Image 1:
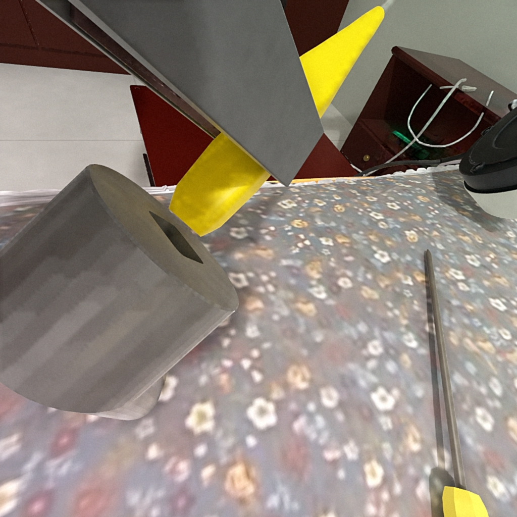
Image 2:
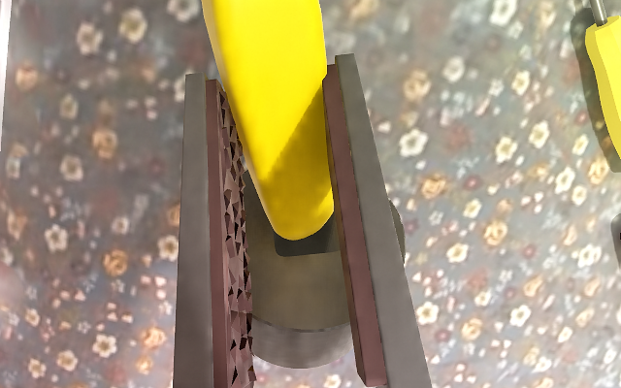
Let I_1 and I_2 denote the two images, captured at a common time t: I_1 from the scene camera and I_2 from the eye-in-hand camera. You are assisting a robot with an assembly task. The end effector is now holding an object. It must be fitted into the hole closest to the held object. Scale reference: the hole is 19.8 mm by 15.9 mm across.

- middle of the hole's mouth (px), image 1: [177, 238]
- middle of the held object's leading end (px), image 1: [184, 223]
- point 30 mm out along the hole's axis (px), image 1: [247, 174]
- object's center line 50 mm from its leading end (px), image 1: [286, 114]
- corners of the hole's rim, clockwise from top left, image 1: [145, 208], [175, 225], [205, 265], [180, 254]
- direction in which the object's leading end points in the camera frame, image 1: [-0.66, 0.75, -0.09]
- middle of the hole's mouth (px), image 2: [307, 230]
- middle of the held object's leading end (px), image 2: [301, 222]
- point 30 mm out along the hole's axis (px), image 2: [315, 164]
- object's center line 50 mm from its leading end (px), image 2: [271, 67]
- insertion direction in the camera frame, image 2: [-0.07, 0.58, 0.81]
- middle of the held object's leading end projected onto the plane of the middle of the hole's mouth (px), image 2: [300, 231]
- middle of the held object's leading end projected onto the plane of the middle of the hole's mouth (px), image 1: [173, 233]

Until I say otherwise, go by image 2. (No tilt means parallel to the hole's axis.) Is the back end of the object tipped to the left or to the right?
left

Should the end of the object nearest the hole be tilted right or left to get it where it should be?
left

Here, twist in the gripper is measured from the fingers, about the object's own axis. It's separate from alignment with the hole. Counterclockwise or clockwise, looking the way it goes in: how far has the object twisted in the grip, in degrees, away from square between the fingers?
counterclockwise, 20 degrees

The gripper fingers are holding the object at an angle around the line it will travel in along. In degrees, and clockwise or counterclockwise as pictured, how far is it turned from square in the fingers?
20 degrees, counterclockwise

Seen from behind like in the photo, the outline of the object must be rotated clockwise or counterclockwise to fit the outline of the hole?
clockwise

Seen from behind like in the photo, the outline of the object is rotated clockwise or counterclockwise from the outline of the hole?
counterclockwise

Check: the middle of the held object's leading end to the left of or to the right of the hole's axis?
left

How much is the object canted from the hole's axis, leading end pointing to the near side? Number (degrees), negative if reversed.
3

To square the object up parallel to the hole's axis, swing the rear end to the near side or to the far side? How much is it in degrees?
near side, 3°

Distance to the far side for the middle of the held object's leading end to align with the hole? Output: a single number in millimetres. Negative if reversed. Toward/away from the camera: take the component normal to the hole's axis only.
0.9

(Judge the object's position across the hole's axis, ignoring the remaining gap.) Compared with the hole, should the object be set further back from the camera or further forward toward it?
Further back
